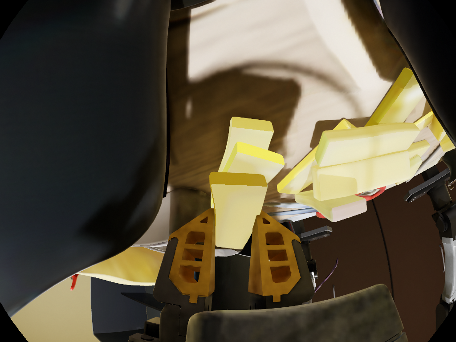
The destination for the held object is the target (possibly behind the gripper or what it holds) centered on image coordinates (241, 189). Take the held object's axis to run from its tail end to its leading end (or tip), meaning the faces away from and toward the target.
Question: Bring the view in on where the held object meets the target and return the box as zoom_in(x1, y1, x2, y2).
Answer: zoom_in(180, 120, 330, 270)
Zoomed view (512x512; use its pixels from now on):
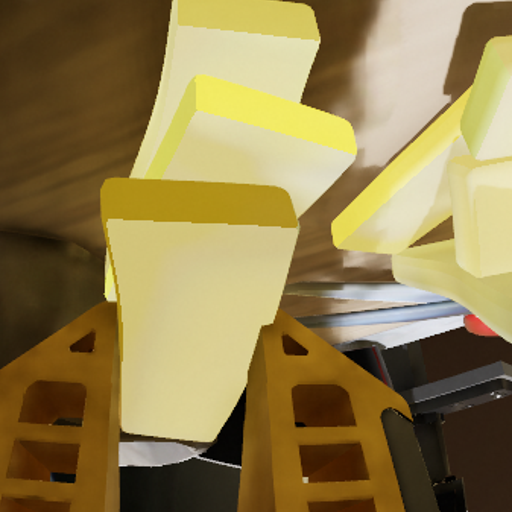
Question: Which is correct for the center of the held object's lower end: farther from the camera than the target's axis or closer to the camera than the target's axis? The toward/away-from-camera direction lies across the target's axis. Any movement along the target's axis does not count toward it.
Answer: Farther
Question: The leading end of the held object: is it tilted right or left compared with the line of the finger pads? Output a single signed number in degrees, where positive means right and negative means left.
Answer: -1
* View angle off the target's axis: 65°
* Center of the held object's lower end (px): [183, 329]
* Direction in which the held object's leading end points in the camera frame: [0.01, -0.72, 0.70]
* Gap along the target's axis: 12 mm
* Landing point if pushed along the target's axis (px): [179, 280]
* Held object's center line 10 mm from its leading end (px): [183, 369]
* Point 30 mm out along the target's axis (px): [228, 386]
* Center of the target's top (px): [211, 239]
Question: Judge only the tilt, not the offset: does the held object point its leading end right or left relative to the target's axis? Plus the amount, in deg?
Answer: Right, 3°
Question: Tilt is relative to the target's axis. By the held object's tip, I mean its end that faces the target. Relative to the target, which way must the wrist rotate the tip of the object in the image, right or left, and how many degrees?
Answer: Left, 3 degrees
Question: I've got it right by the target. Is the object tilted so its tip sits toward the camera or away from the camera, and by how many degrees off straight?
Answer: Tip away from the camera, 13°
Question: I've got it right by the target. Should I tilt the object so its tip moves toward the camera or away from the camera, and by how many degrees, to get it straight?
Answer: Tip toward the camera, 13°
